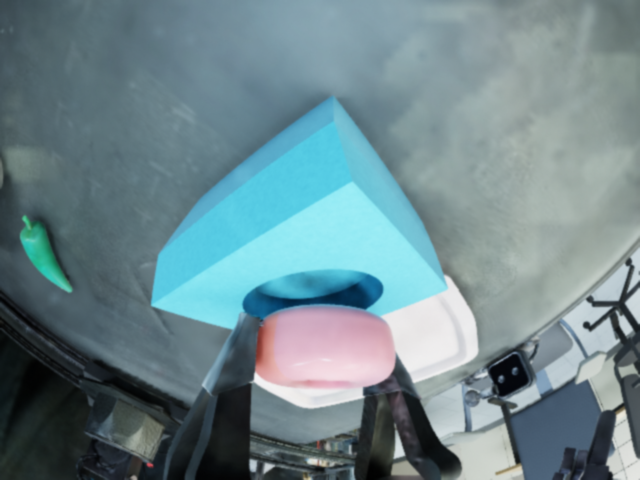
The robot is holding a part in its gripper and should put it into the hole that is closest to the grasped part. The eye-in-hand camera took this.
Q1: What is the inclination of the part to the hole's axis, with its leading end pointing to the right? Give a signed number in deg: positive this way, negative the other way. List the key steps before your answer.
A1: Leading end at [323, 324]
20 mm back along its center line: [323, 369]
If it were straight, that would be at [330, 369]
The difference has a component of 7.3 px to the left
At about 2.46 px/mm, that's 7.3 / 2.46 = 3.0 mm
Its back end leans asin(3.0 / 20) = 9° that way, so its leading end points to the right
Answer: 9
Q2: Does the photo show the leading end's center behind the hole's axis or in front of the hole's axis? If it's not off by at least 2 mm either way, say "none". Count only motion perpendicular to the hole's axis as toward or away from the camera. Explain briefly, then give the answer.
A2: Leading end at [323, 324], hole at [313, 303]
Gap along the axis ≈ 9.7 mm
Pushed straight in, it lands at [320, 303]
Its miss has a component of 0.8 px away from the viewer
Scale that way ≈ 0.82 px/mm
Offset = 0.8 / 0.82 = 1.0 mm
Answer: none
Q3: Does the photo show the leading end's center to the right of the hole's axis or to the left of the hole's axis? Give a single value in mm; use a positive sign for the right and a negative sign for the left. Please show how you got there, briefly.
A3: Leading end at [323, 324], hole at [313, 303]
Gap along the axis ≈ 9.7 mm
Pushed straight in, it lands at [320, 303]
Its miss has a component of 7.0 px to the right
Scale that way ≈ 2.26 px/mm
Offset = 7.0 / 2.26 = 3.1 mm
Answer: 3.1
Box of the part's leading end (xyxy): [264, 301, 383, 339]
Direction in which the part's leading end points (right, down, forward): [0.02, -0.82, 0.57]
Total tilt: 9°
